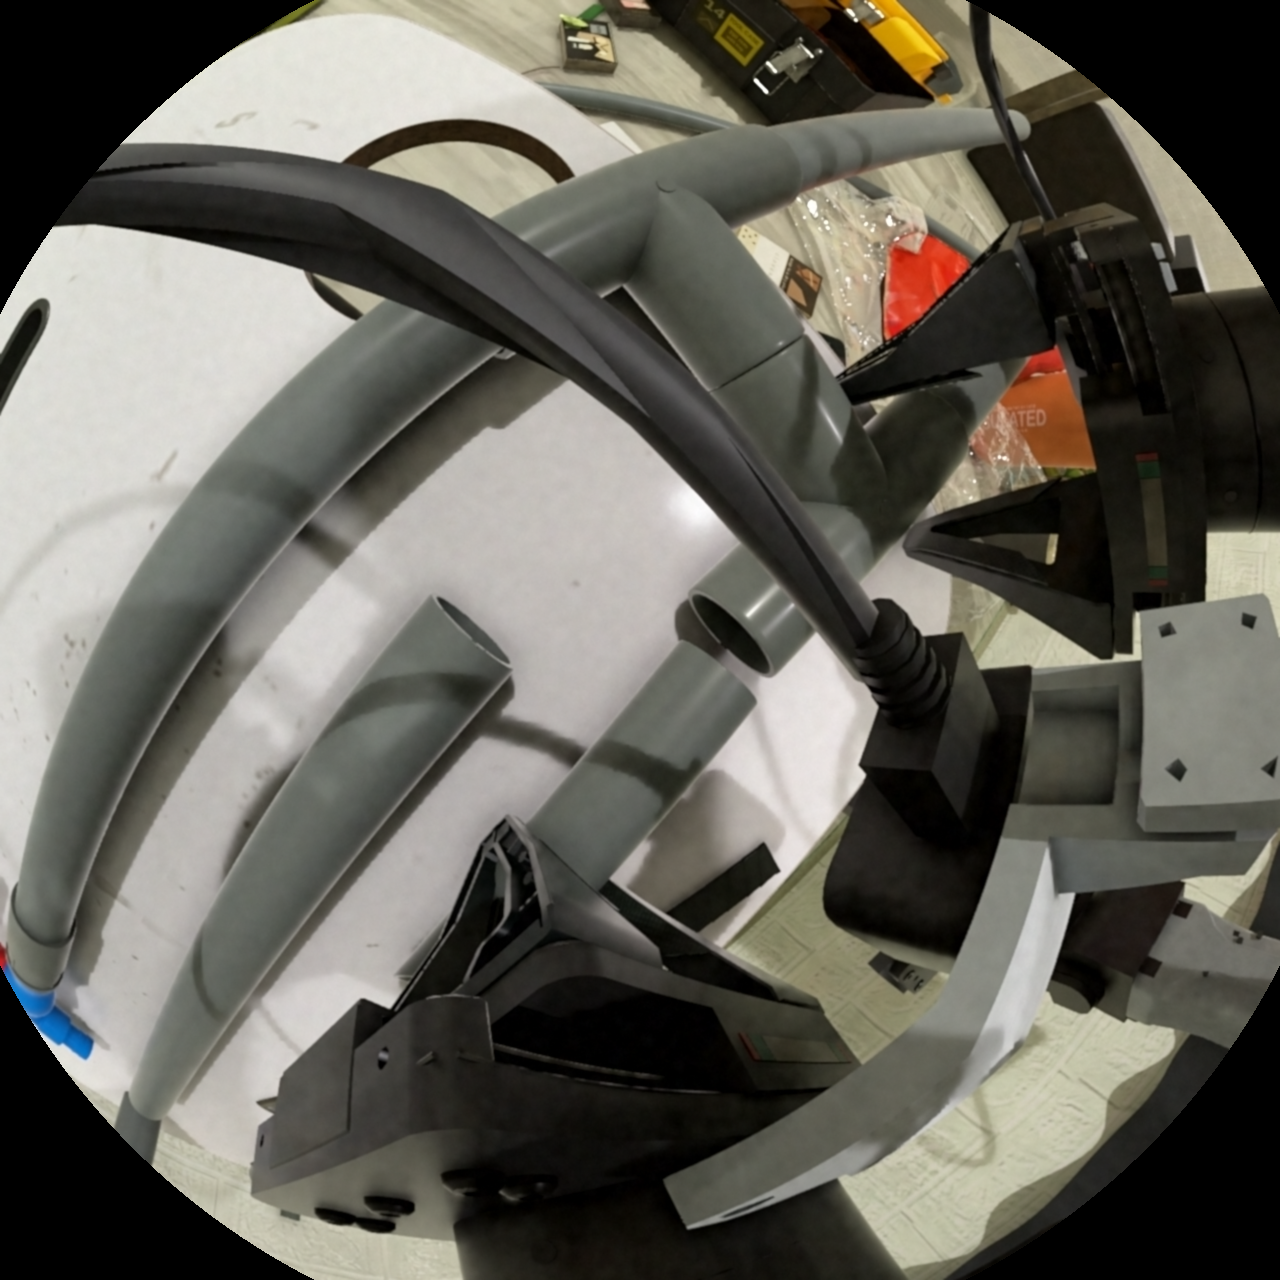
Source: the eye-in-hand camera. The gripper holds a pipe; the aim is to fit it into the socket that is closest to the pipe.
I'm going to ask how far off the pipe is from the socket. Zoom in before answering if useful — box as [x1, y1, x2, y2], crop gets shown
[430, 530, 790, 890]
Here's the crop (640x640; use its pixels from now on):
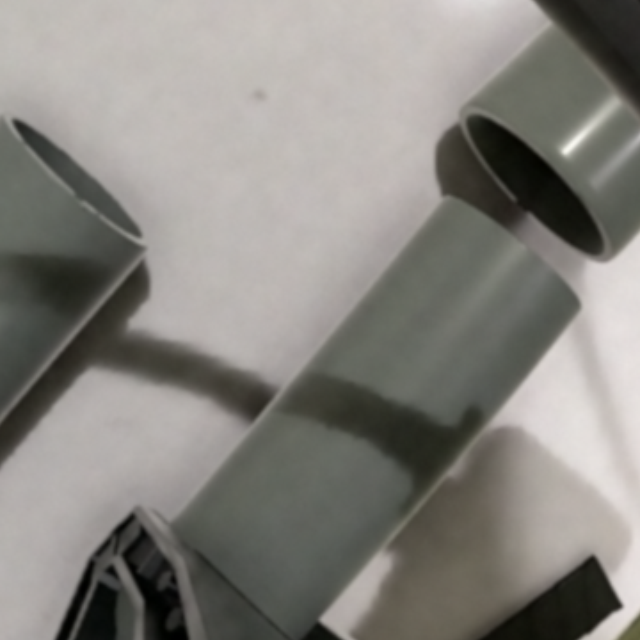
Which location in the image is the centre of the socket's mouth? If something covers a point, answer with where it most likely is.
[534, 185]
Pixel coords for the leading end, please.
[512, 252]
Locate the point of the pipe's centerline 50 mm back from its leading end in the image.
[295, 513]
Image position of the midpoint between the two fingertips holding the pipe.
[192, 577]
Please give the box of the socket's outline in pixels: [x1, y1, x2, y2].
[469, 113, 603, 253]
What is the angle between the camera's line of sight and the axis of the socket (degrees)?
76°
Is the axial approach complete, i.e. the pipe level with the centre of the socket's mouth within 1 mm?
no
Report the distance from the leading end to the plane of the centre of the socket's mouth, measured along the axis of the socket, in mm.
9 mm
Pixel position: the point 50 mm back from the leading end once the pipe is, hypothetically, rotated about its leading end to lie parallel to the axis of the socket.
[263, 486]
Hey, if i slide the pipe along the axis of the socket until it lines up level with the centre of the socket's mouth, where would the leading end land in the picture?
[555, 210]
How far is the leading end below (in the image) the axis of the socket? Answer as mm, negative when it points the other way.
5
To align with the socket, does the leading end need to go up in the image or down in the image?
up
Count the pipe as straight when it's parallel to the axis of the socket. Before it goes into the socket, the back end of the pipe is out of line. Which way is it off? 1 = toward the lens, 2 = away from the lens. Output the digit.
2
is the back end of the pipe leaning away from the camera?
yes
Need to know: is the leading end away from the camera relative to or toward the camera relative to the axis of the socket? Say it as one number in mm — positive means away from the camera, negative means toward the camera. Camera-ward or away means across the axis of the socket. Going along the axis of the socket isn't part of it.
2
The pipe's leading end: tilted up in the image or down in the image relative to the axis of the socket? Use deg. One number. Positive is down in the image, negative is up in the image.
-7
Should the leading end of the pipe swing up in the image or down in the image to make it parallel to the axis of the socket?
down
